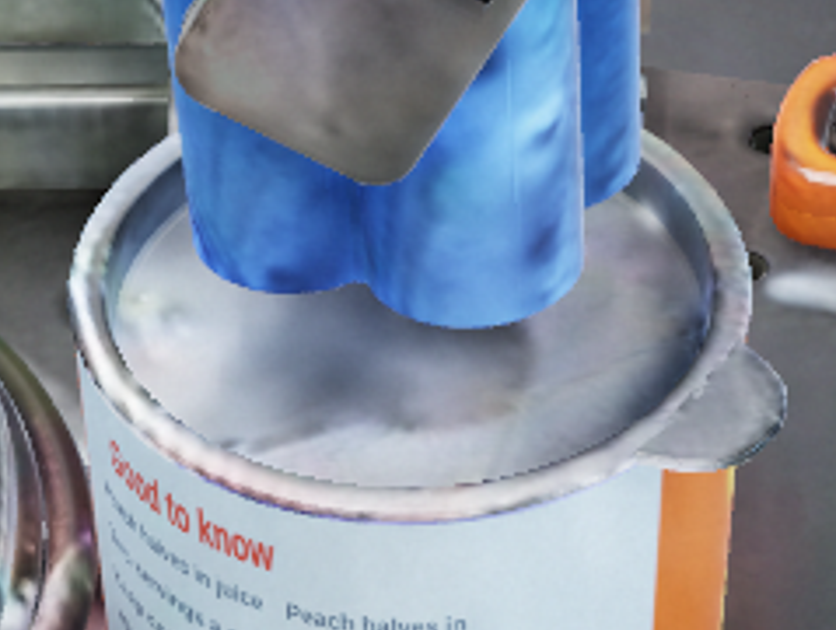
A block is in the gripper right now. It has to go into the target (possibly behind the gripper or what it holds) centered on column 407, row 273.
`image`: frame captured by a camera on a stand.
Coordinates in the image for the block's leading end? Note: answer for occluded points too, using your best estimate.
[418, 193]
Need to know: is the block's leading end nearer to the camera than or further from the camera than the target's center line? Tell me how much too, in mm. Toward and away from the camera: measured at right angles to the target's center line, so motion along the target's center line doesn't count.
0.3 mm further
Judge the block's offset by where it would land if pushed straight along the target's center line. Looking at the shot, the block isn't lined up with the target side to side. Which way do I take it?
Left
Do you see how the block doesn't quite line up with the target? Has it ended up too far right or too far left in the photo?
It's ended up too far right.
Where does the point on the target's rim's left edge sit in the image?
[104, 272]
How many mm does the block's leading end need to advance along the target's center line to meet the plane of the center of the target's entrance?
9.5 mm
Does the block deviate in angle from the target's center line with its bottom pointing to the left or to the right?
right
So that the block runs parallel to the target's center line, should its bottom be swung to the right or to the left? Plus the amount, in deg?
4° left
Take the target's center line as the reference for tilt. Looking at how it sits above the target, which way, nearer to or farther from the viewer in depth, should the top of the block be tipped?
Toward the viewer
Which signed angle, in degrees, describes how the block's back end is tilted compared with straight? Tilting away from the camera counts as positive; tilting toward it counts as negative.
+3°
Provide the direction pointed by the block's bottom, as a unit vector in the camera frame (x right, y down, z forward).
[0.09, 0.80, 0.59]
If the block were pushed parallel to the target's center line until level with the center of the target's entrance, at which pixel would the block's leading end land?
[418, 271]
